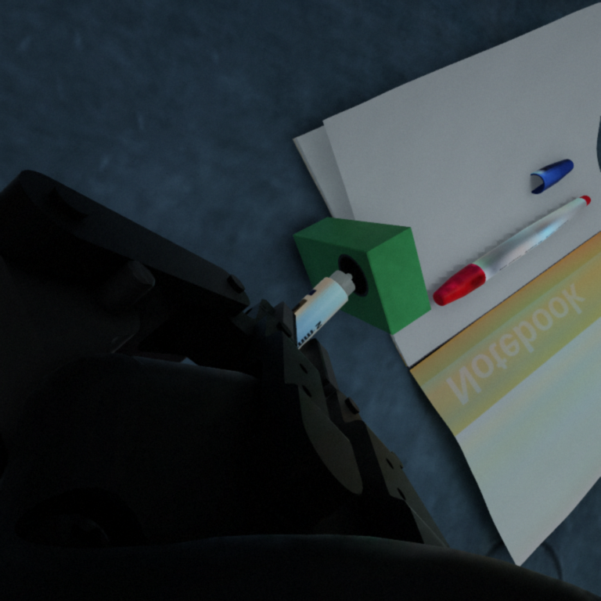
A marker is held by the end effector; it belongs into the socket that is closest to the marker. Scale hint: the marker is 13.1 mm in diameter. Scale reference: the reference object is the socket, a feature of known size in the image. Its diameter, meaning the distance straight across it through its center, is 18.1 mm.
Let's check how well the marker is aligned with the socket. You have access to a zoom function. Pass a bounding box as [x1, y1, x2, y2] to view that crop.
[270, 220, 410, 360]
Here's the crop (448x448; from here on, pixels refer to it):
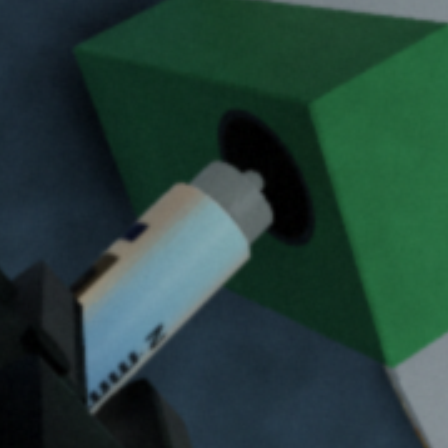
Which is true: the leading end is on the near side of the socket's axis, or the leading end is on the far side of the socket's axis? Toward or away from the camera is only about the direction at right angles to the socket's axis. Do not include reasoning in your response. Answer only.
Near side
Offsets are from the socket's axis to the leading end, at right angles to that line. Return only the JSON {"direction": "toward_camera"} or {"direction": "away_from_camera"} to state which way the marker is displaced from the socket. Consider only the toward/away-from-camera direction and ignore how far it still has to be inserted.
{"direction": "toward_camera"}
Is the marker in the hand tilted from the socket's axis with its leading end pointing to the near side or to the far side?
Near side
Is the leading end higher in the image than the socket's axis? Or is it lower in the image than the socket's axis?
Higher
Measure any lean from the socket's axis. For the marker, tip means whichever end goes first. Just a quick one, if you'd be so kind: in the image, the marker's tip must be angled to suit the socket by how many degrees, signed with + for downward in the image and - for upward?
+13°
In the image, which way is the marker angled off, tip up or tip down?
Tip up
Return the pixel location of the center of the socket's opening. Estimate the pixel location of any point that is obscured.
(264, 178)
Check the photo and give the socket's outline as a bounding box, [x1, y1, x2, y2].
[223, 118, 308, 237]
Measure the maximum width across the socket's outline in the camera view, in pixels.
134
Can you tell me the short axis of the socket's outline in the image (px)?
58
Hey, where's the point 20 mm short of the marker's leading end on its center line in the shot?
(151, 280)
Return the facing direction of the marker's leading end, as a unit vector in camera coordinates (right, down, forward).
[0.70, -0.67, 0.25]
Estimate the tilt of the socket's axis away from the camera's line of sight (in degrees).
65
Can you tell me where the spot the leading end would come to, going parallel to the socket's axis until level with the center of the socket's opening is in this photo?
(284, 160)
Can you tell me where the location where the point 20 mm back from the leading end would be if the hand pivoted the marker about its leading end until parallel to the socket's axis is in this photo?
(131, 249)
